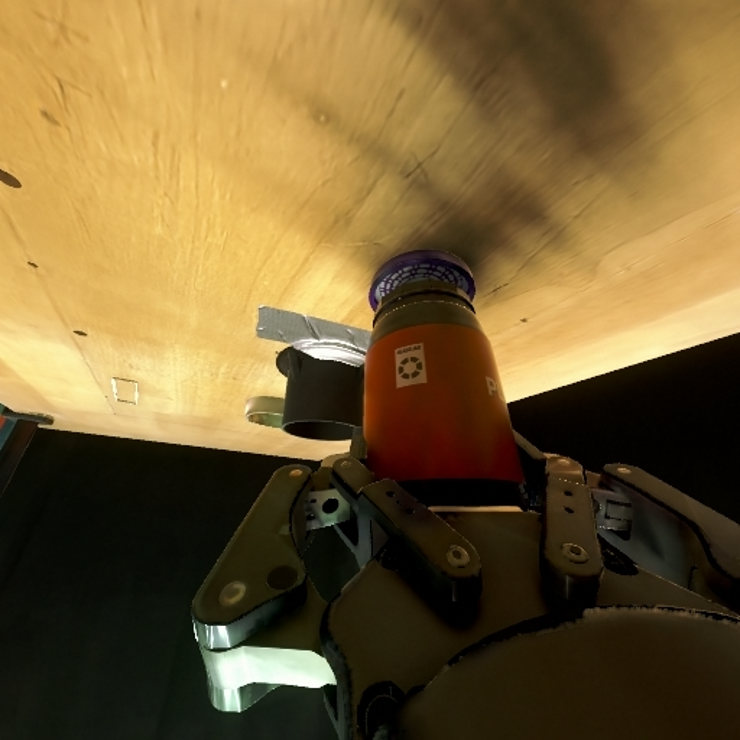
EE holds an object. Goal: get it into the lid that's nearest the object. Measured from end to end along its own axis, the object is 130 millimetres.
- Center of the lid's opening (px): [420, 299]
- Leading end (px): [421, 313]
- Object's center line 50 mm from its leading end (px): [429, 384]
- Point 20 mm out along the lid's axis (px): [422, 325]
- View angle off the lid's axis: 51 deg
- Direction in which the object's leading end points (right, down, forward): [0.00, -0.88, 0.48]
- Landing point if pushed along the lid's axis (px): [420, 300]

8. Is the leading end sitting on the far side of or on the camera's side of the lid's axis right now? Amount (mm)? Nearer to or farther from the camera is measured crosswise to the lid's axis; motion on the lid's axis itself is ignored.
Far side, 1.6 mm

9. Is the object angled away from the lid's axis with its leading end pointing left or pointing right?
Left

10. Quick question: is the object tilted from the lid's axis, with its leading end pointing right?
No

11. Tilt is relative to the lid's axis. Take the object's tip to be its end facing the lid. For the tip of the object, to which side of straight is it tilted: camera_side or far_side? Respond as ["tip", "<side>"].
["tip", "far_side"]

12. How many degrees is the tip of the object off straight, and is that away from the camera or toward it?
2°, away from the camera
